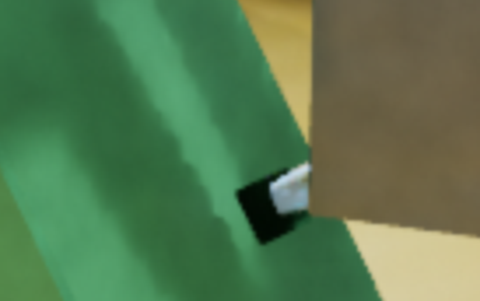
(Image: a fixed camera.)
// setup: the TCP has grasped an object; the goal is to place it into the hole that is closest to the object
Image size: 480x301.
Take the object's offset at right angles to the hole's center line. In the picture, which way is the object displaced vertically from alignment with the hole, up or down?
Up

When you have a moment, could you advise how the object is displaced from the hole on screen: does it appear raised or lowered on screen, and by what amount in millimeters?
Raised, 0.6 mm

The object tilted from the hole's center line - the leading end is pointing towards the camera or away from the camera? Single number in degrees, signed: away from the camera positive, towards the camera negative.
-7

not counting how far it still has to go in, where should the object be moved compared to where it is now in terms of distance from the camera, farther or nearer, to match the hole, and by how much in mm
farther, 1.6 mm

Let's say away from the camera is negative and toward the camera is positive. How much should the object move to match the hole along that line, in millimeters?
-1.6 mm

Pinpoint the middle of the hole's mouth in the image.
[273, 205]

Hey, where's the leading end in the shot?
[280, 194]

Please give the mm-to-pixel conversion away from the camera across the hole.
7.1

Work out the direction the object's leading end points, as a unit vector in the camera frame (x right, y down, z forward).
[-0.81, 0.31, 0.49]

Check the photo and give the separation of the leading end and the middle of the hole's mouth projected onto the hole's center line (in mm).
2.3

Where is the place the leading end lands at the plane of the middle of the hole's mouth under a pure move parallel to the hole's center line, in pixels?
[260, 204]

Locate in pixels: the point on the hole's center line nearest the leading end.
[293, 196]
